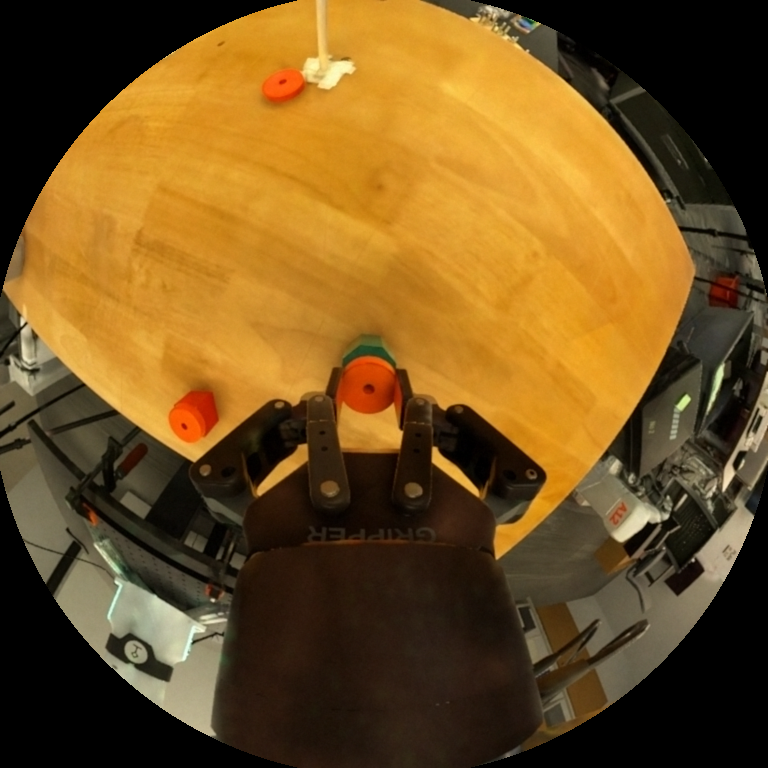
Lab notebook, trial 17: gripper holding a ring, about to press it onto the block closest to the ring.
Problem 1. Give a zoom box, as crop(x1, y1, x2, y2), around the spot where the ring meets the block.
crop(300, 300, 400, 400)
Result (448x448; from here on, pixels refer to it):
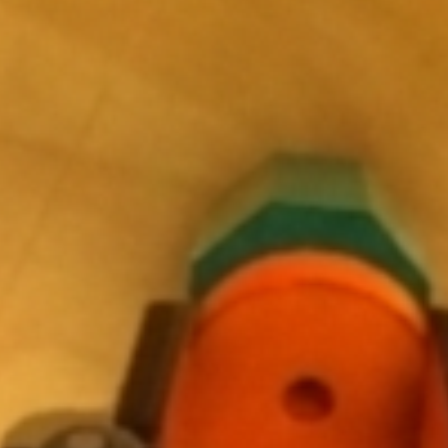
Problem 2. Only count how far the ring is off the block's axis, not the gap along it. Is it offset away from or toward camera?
Away
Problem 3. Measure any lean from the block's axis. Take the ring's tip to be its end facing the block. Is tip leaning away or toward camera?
toward
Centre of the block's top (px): x=308, y=323
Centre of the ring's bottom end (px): x=308, y=369
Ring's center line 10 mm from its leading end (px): x=308, y=403
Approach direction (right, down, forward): [-0.06, -0.39, 0.92]
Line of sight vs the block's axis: 20 deg
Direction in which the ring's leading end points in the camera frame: [-0.04, -0.47, 0.88]
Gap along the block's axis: 13 mm
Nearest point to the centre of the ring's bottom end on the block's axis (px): x=308, y=353
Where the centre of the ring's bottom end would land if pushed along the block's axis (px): x=308, y=338
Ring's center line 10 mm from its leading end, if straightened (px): x=309, y=397
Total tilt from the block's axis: 5 deg
